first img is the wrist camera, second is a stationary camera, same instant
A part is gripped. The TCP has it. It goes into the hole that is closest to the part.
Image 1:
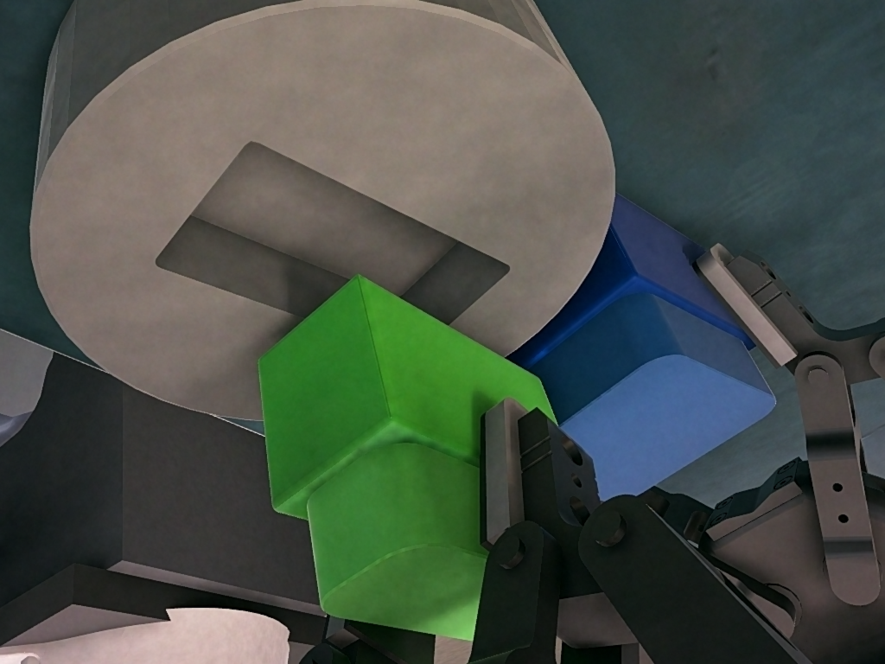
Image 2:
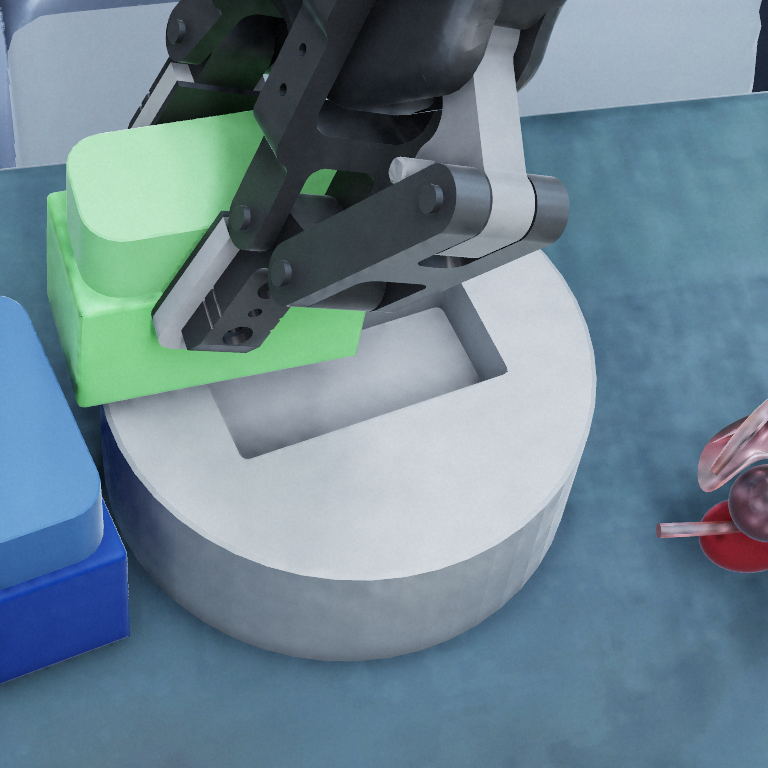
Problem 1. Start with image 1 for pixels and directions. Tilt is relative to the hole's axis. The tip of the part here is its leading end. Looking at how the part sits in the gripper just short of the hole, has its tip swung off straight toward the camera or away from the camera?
Its tip has swung 3° away from the camera.
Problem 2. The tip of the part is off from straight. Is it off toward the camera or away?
away
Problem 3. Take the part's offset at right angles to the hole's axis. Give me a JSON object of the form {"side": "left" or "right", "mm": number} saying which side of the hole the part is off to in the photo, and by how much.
{"side": "right", "mm": 8}
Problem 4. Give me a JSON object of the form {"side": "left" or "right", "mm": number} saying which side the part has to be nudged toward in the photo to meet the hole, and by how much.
{"side": "left", "mm": 8}
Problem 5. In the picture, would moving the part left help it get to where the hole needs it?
Yes
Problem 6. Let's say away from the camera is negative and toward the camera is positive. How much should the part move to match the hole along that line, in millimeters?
+33 mm
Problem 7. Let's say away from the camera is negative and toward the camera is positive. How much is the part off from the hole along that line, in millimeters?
-33 mm
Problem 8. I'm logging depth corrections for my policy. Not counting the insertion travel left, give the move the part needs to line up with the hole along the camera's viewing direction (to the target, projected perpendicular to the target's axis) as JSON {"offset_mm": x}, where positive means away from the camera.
{"offset_mm": -33}
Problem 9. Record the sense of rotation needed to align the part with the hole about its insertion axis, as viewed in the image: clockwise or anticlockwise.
anticlockwise
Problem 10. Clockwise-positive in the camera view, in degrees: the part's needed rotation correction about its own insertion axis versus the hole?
-7°
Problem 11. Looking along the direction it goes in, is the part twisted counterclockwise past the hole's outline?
No.
